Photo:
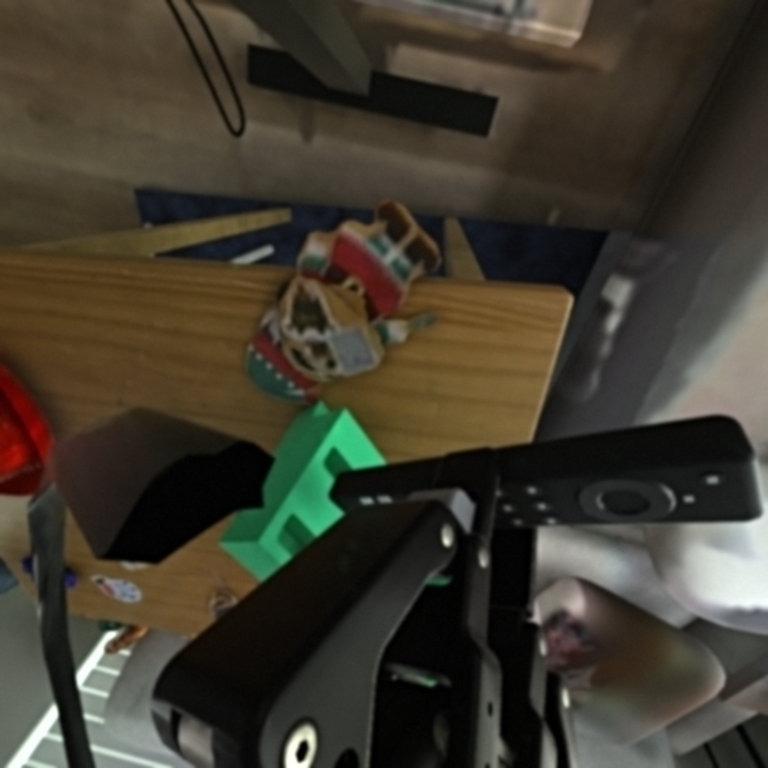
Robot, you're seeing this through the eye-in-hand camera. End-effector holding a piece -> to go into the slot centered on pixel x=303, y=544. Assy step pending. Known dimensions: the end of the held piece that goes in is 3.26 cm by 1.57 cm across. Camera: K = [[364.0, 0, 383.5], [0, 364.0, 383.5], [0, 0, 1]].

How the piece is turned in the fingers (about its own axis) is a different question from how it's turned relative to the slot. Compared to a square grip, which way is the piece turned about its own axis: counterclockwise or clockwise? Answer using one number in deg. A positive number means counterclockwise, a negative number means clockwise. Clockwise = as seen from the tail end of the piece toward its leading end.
6.3
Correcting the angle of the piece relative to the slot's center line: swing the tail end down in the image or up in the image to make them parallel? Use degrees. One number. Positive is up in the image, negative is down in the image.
0.5
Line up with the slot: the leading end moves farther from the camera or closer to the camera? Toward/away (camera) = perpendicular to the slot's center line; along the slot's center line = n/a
Closer
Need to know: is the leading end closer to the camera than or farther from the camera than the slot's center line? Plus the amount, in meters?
Farther, 0.0059 m
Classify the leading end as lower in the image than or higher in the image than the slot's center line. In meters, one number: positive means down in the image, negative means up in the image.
-0.0198
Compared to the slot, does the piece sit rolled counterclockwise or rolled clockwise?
Counterclockwise
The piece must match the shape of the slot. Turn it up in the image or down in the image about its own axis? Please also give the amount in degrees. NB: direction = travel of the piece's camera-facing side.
Up, 5.5°
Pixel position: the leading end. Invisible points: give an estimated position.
(347, 501)
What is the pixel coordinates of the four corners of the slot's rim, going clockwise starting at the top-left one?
(292, 511), (328, 549), (314, 578), (274, 539)
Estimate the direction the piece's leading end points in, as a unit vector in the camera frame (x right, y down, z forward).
[-0.78, 0.25, 0.57]
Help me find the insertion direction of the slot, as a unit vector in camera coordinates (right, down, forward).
[-0.79, 0.25, 0.56]
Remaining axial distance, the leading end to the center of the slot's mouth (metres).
0.0266 m
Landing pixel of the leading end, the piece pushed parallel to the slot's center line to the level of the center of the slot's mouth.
(312, 504)
